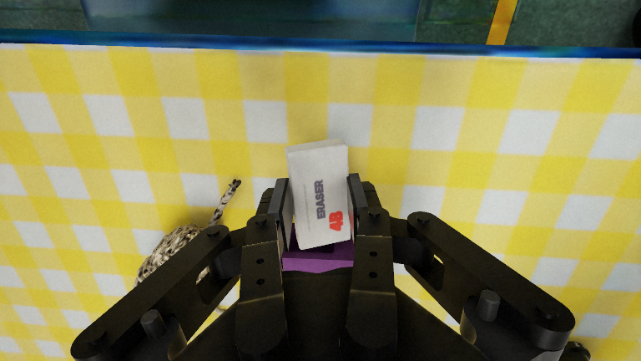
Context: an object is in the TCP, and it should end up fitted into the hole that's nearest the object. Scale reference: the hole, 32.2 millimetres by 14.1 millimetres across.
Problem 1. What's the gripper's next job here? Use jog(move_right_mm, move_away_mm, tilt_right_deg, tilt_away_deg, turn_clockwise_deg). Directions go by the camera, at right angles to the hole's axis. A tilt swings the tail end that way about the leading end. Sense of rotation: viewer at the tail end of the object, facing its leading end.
jog(-9.4, 3.0, -1, -22, 19)
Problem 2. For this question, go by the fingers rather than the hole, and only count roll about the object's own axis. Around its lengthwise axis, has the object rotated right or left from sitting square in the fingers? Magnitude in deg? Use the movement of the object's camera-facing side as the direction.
13° right
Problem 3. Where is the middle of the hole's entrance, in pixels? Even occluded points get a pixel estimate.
(308, 241)
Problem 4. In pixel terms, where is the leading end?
(323, 239)
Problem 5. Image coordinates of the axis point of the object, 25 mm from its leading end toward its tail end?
(320, 203)
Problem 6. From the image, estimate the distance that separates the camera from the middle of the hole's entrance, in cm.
19.0 cm
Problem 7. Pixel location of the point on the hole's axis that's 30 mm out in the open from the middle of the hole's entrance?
(303, 213)
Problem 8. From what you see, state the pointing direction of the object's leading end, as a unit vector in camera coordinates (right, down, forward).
[0.07, 0.89, 0.44]
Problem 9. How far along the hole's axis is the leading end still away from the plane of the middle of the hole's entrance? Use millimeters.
5.5 mm
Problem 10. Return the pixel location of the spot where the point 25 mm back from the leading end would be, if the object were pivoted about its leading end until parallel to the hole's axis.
(321, 215)
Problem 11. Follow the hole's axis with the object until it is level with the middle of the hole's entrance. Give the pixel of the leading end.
(324, 244)
